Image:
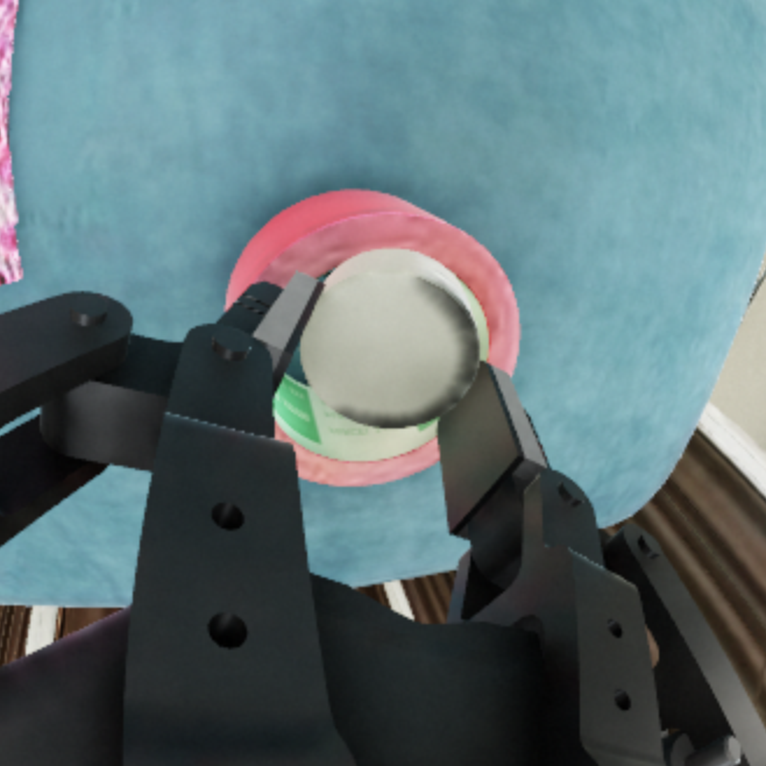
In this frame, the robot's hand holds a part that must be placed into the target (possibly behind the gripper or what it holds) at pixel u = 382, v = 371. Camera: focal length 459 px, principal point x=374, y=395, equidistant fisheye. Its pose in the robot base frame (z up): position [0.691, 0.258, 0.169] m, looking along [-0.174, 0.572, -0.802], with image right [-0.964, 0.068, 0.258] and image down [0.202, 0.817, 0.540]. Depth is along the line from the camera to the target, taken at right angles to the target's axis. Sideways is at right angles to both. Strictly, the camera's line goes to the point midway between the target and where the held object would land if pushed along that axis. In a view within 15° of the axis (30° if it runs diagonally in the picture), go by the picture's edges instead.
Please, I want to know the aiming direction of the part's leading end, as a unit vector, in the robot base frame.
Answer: [-0.31, 0.02, -0.95]

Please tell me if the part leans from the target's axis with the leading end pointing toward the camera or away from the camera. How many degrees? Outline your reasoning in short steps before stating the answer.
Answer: Leading end at x=391, y=323
10 mm back along its center line: x=390, y=341
If it were straight, that would be at x=404, y=341
The difference has a component of 5.3 px toward the camera
At about 3.58 px/mm, that's 5.3 / 3.58 = 1.5 mm
Its tail end leans asin(1.5 / 10) = 9° that way, so its leading end points away from the camera
Final answer: Away, 9°

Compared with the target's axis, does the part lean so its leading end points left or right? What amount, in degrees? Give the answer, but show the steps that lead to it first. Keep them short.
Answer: Leading end at x=391, y=323
10 mm back along its center line: x=390, y=341
If it were straight, that would be at x=404, y=341
The difference has a component of 11.7 px left
At about 4.23 px/mm, that's 11.7 / 4.23 = 2.8 mm
Its tail end leans asin(2.8 / 10) = 16° that way, so its leading end points right
Final answer: Right, 16°

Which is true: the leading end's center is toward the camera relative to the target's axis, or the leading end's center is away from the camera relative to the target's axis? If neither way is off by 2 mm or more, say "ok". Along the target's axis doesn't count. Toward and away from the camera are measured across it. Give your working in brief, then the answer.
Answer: Leading end at x=391, y=323, target at x=382, y=371
Gap along the axis ≈ 17.8 mm
Pushed straight in, it lands at x=373, y=298
Its miss has a component of 66.5 px toward the camera
Scale that way ≈ 2.86 px/mm
Offset = 66.5 / 2.86 = 23.3 mm
Final answer: Toward

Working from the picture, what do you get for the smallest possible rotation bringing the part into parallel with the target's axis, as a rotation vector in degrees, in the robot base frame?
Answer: [-1, -18, 0]

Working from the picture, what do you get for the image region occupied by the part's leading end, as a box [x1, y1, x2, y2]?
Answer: [313, 247, 471, 390]

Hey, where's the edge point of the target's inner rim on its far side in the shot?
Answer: x=428, y=443

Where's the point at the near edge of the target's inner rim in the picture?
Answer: x=320, y=275

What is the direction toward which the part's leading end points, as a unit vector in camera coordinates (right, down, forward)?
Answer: [0.06, -0.56, 0.83]
